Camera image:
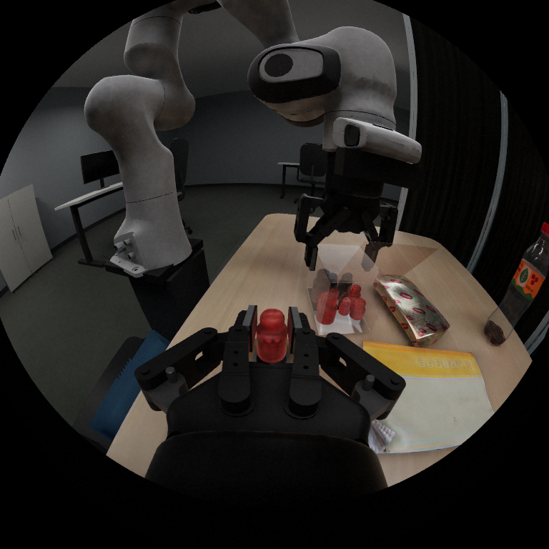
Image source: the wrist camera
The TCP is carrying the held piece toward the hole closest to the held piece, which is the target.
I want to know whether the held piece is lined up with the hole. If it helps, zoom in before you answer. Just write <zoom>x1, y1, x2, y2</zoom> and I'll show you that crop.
<zoom>230, 290, 330, 390</zoom>
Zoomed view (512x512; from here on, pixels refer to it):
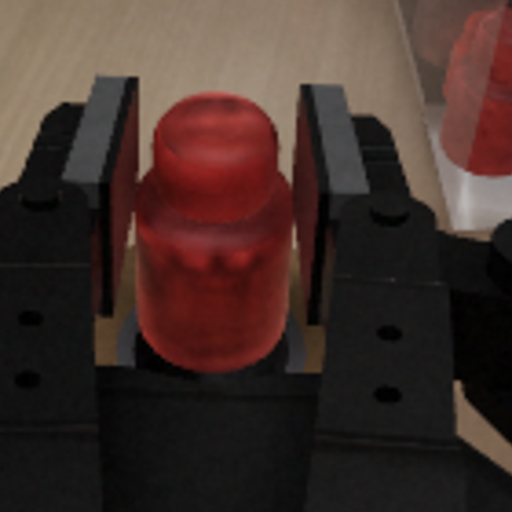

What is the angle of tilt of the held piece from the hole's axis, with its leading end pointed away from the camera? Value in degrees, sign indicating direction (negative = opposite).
0

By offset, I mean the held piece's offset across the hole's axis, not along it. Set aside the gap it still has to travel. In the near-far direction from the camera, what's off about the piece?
It's too far from the camera.

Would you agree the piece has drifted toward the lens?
No

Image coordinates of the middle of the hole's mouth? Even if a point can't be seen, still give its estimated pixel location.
(211, 349)

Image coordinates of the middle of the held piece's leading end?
(212, 313)

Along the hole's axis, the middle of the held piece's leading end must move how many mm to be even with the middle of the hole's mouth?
7.9 mm

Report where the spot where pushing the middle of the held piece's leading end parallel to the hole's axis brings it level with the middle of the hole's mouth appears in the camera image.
(211, 335)
